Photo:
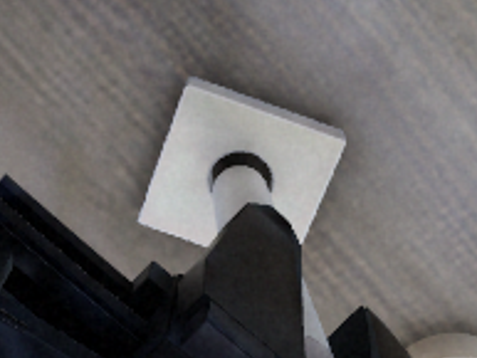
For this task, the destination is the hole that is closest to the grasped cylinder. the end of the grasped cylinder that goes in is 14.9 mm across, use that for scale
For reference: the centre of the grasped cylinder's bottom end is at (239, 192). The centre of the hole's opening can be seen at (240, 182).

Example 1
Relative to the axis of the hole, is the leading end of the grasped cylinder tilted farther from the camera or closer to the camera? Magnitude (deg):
Farther, 8.9°
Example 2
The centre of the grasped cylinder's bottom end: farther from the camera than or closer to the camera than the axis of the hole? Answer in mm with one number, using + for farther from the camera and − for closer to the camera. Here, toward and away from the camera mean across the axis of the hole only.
1.7
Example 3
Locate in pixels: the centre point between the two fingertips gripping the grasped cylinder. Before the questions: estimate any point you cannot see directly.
(280, 313)
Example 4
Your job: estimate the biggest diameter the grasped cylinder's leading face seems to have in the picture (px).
55 px
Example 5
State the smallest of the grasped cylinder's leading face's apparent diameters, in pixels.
53 px
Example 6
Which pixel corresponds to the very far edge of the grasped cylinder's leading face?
(237, 219)
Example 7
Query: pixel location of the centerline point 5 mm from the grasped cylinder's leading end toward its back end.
(241, 197)
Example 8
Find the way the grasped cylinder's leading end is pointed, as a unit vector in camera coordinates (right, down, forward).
[-0.13, -0.23, 0.96]
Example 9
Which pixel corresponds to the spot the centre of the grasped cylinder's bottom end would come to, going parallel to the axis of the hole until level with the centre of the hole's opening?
(240, 187)
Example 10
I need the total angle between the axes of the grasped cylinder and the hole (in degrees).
10.6°
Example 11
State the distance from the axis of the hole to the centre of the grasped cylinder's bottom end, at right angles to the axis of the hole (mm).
1.7 mm
